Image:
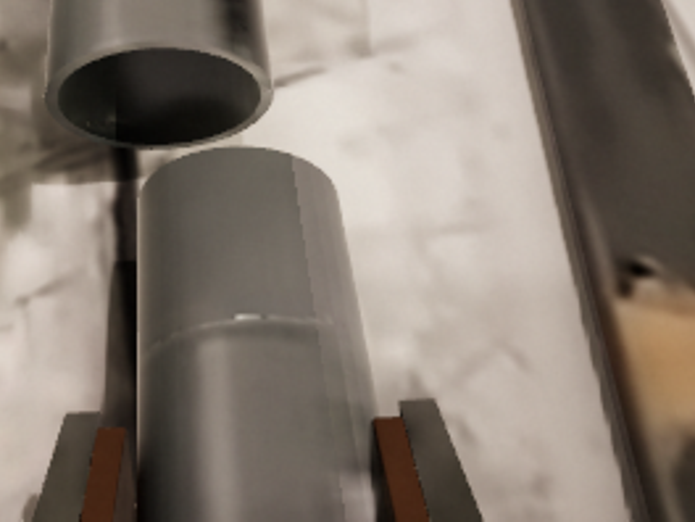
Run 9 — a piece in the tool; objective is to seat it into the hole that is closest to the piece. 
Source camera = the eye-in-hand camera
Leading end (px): (237, 205)
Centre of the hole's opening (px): (158, 97)
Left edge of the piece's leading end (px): (137, 207)
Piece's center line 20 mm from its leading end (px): (247, 359)
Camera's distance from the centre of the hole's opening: 13.5 cm
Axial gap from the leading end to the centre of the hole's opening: 15.5 mm
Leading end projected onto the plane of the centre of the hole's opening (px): (229, 100)
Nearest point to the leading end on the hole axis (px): (161, 203)
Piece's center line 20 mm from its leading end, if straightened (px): (251, 370)
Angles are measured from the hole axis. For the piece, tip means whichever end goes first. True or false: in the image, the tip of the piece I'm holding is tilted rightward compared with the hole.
True
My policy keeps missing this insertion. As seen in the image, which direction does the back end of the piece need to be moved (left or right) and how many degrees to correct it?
Right, 1.6 degrees
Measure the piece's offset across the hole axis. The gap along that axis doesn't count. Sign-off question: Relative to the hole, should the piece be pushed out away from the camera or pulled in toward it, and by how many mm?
In toward the camera, 1.7 mm
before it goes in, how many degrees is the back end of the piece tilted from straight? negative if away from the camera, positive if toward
+11.1°
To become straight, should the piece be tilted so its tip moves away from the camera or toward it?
It should be tilted so its tip moves toward the camera.
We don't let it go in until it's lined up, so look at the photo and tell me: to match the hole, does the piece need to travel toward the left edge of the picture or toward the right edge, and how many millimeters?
Toward the left edge, 10.2 mm
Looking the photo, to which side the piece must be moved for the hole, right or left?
Left
